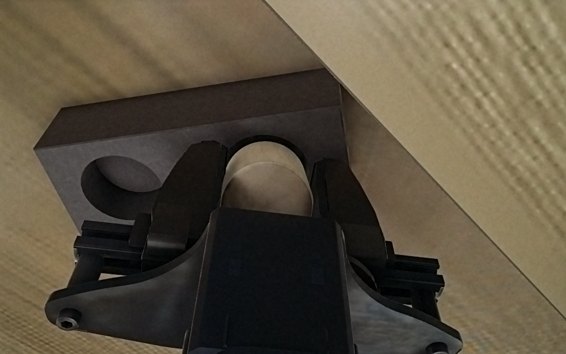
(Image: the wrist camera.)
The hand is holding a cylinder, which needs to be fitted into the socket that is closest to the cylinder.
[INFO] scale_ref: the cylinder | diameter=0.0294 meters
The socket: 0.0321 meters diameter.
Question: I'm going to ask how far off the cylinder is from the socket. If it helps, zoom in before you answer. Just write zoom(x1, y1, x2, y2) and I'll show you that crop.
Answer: zoom(170, 80, 400, 310)
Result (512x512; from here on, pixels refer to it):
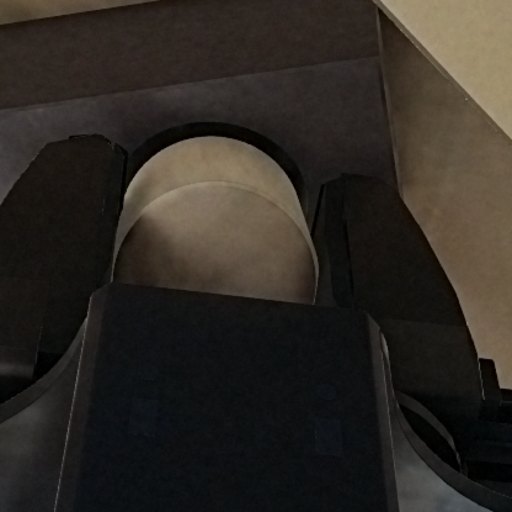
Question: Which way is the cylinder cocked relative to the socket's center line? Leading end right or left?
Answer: Left
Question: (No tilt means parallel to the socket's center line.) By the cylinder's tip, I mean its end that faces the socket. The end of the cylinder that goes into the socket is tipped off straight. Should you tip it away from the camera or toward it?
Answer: toward
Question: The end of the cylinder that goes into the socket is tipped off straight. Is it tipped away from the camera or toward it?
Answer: away
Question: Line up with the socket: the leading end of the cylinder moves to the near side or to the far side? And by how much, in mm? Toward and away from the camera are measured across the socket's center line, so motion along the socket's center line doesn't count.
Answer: Far side, 1.7 mm
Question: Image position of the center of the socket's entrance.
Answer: (212, 202)
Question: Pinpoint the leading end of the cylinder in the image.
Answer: (211, 224)
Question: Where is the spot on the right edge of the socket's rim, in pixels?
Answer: (307, 212)
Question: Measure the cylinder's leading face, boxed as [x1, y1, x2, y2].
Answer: [120, 135, 301, 310]
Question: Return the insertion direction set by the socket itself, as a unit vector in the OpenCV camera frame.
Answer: [0.04, -0.61, 0.79]
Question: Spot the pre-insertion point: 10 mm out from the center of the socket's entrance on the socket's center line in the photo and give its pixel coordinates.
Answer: (208, 239)
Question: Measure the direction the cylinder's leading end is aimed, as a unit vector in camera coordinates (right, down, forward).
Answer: [-0.05, -0.27, 0.96]
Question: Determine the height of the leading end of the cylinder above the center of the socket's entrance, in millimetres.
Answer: 8.2 mm
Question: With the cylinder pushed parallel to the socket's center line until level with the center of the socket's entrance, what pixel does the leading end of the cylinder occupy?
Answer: (214, 194)
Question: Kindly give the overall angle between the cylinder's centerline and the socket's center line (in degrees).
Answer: 23°
